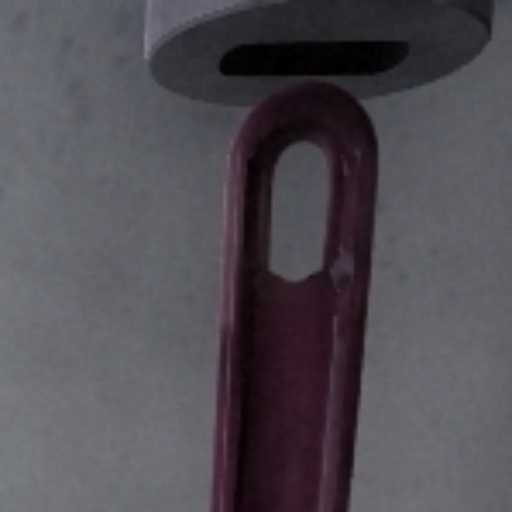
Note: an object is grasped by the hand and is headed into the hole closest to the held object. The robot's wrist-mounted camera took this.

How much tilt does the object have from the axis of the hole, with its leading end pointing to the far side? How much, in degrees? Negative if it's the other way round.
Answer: 1

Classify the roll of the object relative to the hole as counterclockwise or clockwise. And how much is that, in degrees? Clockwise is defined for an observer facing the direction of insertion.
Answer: counterclockwise, 8°

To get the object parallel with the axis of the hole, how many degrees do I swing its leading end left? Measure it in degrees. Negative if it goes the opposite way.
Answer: 1

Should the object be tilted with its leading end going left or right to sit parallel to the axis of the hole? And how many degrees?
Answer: left, 1°

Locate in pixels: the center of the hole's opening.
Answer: [312, 59]

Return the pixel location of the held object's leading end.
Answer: [307, 83]

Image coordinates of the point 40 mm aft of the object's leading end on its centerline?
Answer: [287, 398]

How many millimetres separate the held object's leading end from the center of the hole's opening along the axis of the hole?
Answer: 2 mm

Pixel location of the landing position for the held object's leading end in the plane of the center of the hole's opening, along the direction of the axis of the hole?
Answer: [307, 63]

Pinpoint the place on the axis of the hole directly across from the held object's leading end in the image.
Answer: [311, 79]

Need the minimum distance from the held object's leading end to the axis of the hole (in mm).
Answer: 2 mm
